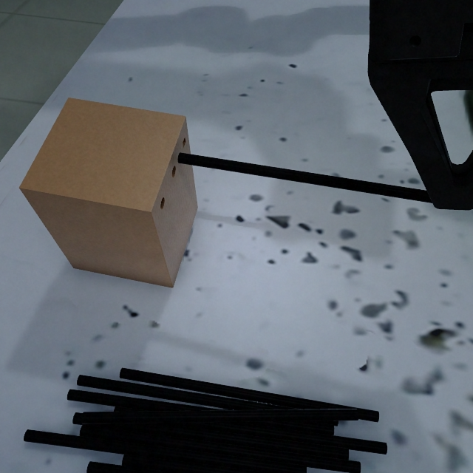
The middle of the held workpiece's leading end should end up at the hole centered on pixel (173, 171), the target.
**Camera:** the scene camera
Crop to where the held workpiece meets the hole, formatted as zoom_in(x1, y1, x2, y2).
zoom_in(160, 100, 260, 200)
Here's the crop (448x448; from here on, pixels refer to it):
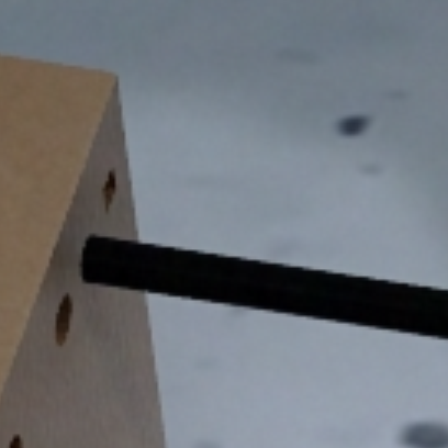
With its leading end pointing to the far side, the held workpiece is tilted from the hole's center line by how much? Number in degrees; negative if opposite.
3
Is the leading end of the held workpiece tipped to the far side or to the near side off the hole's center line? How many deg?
3° to the far side
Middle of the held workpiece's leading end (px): [88, 258]
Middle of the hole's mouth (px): [63, 320]
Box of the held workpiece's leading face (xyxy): [80, 234, 96, 282]
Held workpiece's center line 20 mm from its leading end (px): [281, 288]
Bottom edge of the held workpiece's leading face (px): [85, 282]
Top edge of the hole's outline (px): [67, 293]
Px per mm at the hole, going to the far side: 2.6
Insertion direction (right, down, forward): [-0.98, -0.18, 0.11]
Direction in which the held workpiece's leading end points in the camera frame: [-0.97, -0.18, 0.17]
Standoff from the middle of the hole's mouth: 2 mm
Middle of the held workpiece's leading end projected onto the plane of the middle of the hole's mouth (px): [68, 255]
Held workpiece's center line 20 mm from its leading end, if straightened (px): [282, 291]
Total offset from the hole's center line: 7 mm
